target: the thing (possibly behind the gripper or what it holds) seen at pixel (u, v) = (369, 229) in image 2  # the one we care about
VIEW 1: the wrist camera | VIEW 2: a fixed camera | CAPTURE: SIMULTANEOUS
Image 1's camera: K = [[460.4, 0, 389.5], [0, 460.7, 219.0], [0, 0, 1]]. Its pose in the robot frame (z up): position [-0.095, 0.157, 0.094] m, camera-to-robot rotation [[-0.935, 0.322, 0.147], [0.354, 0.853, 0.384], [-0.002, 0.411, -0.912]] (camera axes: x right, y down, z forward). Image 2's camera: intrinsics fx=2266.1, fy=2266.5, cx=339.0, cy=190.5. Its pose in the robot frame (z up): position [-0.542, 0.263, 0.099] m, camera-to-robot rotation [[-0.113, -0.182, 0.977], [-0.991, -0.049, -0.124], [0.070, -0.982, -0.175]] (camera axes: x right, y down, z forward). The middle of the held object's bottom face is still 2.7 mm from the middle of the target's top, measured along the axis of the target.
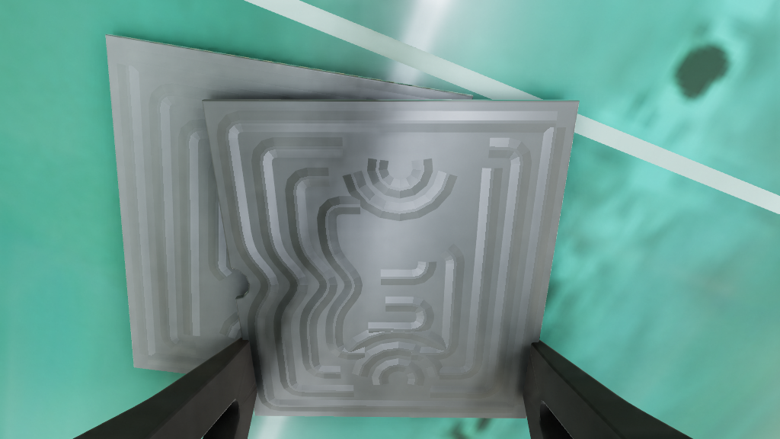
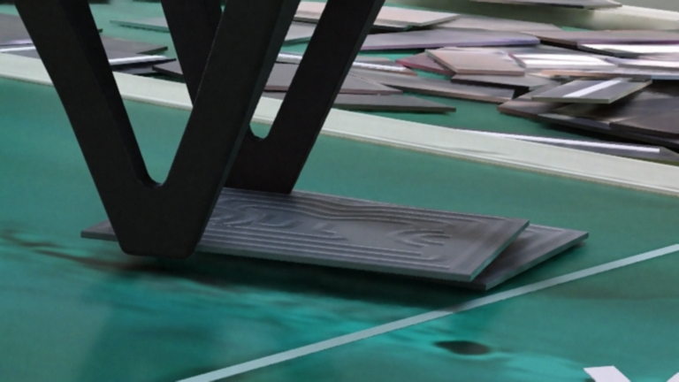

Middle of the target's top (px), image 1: (280, 250)
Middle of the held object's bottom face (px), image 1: (390, 280)
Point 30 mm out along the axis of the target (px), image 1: (240, 337)
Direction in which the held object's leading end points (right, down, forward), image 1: [0.01, -0.42, 0.91]
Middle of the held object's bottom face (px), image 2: (316, 233)
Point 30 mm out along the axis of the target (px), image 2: (379, 95)
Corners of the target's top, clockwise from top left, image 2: (133, 227), (272, 184), (590, 231), (487, 283)
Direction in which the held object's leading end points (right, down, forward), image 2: [-0.07, 0.98, 0.16]
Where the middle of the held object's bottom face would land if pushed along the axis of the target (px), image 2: (315, 245)
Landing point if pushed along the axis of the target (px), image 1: (390, 274)

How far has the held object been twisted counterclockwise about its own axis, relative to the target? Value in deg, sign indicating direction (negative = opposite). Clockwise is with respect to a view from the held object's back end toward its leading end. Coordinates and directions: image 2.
9

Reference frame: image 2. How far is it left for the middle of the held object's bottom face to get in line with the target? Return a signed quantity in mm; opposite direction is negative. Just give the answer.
-11.5

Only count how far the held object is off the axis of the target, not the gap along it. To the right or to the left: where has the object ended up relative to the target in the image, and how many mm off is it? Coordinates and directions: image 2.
To the left, 11.5 mm

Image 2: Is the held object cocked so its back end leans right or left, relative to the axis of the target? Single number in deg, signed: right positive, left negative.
0

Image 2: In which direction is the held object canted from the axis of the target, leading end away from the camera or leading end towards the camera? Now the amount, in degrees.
1° towards

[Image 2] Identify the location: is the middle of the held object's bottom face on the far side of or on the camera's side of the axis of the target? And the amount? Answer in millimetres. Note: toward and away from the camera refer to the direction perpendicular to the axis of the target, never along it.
22.5 mm to the camera's side

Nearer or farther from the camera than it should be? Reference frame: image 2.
nearer

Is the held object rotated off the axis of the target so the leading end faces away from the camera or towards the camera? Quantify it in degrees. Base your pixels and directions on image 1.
1° towards
